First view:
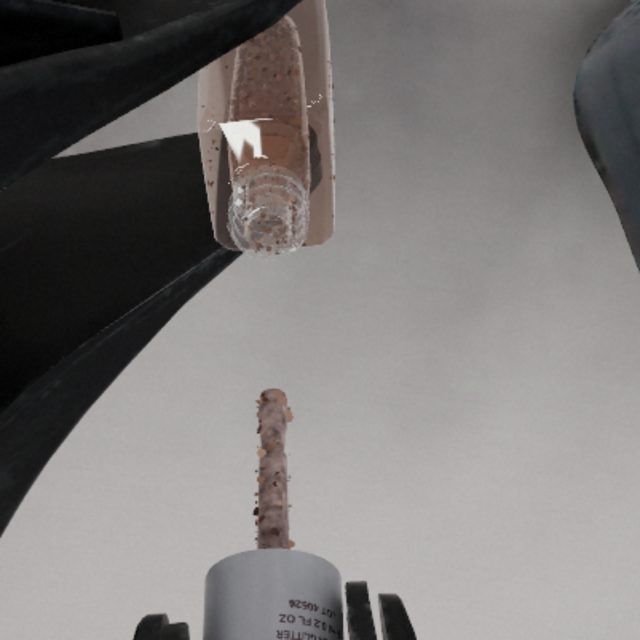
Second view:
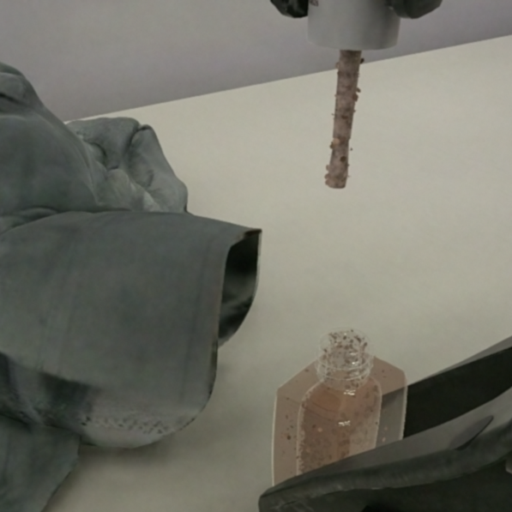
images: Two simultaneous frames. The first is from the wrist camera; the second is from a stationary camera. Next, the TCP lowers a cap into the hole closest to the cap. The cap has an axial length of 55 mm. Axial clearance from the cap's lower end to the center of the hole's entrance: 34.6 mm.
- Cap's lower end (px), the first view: x=273, y=391
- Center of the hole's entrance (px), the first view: x=268, y=234
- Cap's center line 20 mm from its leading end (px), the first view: x=273, y=537
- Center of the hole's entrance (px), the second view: x=345, y=339
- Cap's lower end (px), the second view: x=334, y=188
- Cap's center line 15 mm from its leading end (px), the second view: x=343, y=104
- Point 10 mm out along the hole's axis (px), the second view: x=348, y=297
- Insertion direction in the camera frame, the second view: [0.04, 0.84, 0.54]
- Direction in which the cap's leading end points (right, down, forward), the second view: [-0.02, 0.86, 0.51]
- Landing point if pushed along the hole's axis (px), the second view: x=326, y=349
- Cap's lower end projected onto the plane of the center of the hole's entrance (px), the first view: x=271, y=204
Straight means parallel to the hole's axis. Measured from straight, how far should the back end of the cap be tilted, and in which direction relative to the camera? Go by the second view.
3°, toward the camera
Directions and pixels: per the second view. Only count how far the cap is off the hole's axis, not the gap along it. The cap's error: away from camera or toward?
Toward the camera.
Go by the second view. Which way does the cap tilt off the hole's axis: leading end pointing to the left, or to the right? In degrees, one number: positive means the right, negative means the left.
-3
